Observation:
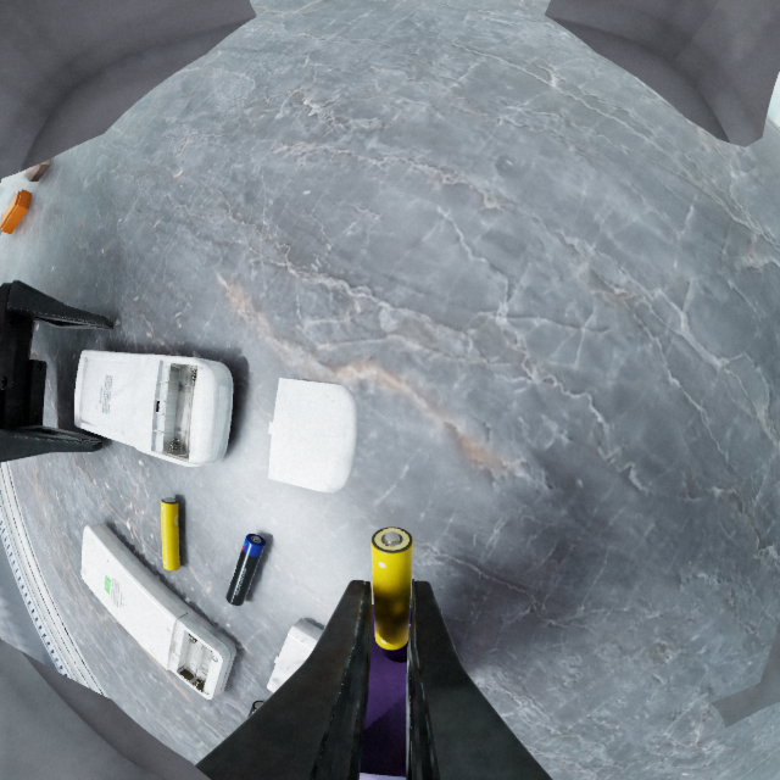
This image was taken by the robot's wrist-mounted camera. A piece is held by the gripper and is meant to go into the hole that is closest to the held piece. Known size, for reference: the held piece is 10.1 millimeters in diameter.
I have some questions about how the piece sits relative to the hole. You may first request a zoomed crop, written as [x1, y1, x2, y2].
[330, 550, 470, 690]
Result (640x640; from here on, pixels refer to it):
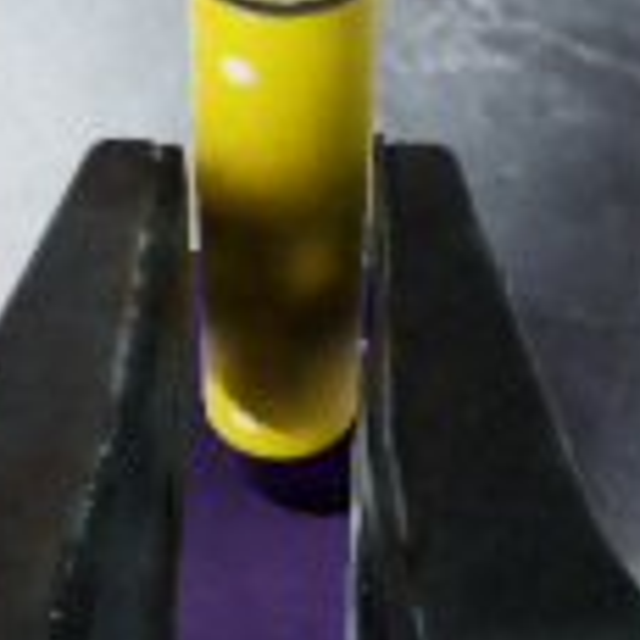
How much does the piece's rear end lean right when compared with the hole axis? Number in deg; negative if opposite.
1
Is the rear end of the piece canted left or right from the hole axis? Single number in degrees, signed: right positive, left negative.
1
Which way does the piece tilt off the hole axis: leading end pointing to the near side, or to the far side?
Near side
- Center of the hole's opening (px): [330, 423]
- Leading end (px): [281, 409]
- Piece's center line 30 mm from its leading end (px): [281, 115]
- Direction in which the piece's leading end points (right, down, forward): [0.00, 0.95, 0.31]
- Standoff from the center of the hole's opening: 3.1 mm
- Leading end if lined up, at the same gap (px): [330, 403]
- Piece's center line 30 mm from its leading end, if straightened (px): [274, 159]
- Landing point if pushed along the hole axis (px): [281, 428]
